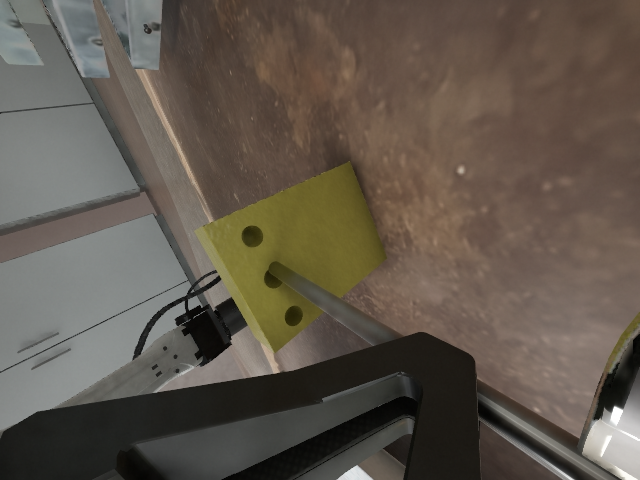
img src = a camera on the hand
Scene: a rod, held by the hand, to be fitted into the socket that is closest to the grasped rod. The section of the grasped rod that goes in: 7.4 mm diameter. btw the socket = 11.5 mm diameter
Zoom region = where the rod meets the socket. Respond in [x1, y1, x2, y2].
[220, 220, 320, 320]
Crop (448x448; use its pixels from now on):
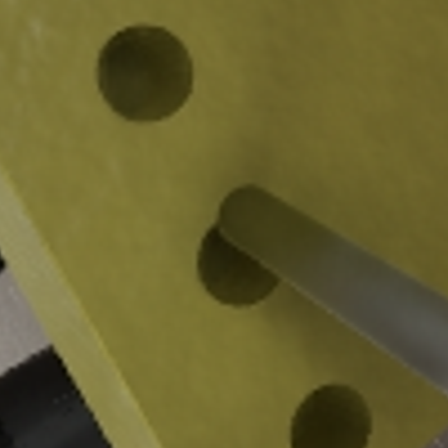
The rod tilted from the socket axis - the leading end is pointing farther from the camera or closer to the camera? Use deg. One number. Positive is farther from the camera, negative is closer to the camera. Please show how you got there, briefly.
Leading end at (241, 211)
30 mm back along its center line: (376, 298)
If it were straight, that would be at (365, 226)
The difference has a component of 27.8 px farther from the camera
At about 8.78 px/mm, that's 27.8 / 8.78 = 3.2 mm
Its rear end leans asin(3.2 / 30) = 6° that way, so its leading end points closer to the camera
Final answer: -6
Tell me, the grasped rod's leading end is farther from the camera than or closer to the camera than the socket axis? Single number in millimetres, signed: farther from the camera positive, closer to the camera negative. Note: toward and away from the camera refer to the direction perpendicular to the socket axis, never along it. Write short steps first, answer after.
Leading end at (241, 211), socket at (242, 259)
Gap along the axis ≈ 1.5 mm
Pushed straight in, it lands at (236, 211)
Its miss has a component of 14.7 px closer to the camera
Scale that way ≈ 7.64 px/mm
Offset = 14.7 / 7.64 = 1.9 mm
Final answer: -1.9
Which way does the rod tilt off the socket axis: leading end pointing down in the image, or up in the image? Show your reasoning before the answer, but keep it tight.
Leading end at (241, 211)
30 mm back along its center line: (376, 298)
If it were straight, that would be at (365, 226)
The difference has a component of 69.2 px down in the image
At about 10.31 px/mm, that's 69.2 / 10.31 = 6.7 mm
Its rear end leans asin(6.7 / 30) = 13° that way, so its leading end points up in the image
Final answer: Up
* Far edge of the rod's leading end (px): (268, 215)
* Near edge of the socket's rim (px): (198, 252)
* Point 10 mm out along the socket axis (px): (277, 266)
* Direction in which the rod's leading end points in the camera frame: [-0.59, -0.20, 0.78]
